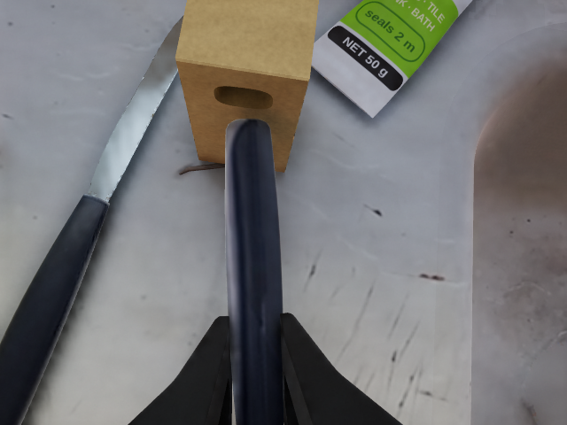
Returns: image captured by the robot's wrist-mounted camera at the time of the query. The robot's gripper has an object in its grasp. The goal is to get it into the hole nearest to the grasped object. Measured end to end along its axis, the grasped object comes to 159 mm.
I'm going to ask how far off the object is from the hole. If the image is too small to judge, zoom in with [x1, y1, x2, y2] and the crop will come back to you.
[110, 30, 420, 340]
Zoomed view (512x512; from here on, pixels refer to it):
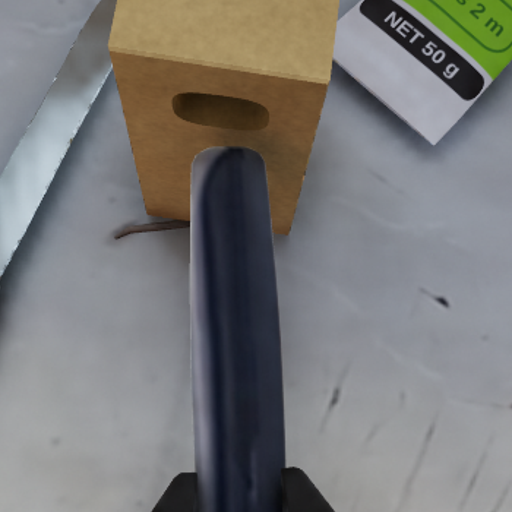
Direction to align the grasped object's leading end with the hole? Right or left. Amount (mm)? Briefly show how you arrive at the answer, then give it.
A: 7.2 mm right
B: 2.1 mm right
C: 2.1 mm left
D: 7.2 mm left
Leading end at (227, 149), hole at (220, 112)
Gap along the axis ≈ 4.2 mm
Pushed straight in, it lands at (231, 126)
Its miss has a component of 12.7 px right
Scale that way ≈ 6.08 px/mm
Offset = 12.7 / 6.08 = 2.1 mm
Final answer: C
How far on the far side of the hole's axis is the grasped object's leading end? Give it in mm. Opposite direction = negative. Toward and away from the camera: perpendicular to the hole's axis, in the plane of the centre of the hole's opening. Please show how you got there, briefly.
Leading end at (227, 149), hole at (220, 112)
Gap along the axis ≈ 4.2 mm
Pushed straight in, it lands at (231, 126)
Its miss has a component of 12.4 px away from the camera
Scale that way ≈ 2.84 px/mm
Offset = 12.4 / 2.84 = 4.4 mm
Final answer: 4.4
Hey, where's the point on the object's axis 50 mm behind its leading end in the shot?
(239, 453)
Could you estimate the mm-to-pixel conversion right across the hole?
6.2
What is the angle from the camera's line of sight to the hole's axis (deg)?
62°
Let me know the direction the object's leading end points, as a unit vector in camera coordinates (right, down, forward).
[-0.05, -0.97, 0.24]
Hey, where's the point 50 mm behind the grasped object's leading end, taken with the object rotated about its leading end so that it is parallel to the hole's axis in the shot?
(181, 450)
